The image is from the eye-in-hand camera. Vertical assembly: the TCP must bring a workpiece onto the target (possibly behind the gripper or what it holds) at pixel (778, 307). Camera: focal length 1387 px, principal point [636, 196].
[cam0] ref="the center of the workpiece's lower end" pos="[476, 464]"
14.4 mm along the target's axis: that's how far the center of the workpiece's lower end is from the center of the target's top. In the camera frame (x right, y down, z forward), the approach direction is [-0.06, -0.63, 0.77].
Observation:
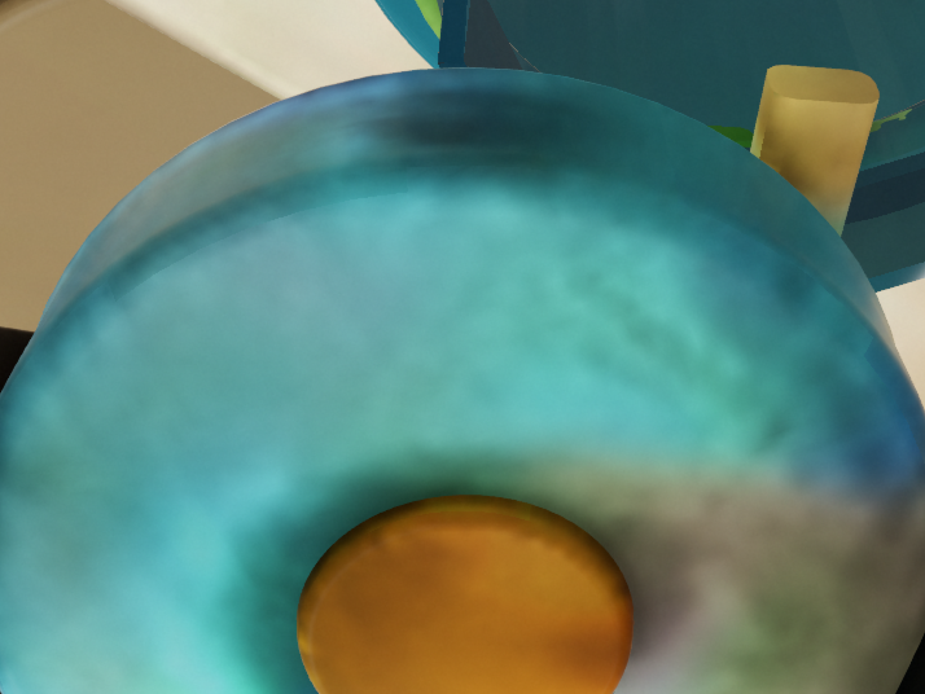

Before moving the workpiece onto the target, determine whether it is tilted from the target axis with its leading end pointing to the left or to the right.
left
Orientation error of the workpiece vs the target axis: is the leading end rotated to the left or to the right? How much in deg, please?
2° left
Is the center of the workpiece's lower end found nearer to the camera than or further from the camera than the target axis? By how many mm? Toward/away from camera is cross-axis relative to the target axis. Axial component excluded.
0.7 mm further
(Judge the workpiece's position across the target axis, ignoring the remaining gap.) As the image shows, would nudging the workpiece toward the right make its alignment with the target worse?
No
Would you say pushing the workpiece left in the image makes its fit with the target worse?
Yes
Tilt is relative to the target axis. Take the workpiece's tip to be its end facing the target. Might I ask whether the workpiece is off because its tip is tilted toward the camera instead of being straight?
No
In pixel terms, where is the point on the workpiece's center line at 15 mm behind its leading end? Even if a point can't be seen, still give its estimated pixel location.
[472, 595]
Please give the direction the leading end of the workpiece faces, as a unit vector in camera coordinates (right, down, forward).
[-0.09, -0.44, 0.89]
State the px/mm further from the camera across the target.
8.2
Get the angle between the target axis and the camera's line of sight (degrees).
45
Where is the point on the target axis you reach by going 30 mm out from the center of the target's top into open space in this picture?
[836, 598]
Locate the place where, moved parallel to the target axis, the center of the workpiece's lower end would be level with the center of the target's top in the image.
[480, 337]
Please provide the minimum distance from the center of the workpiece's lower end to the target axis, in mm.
26.4
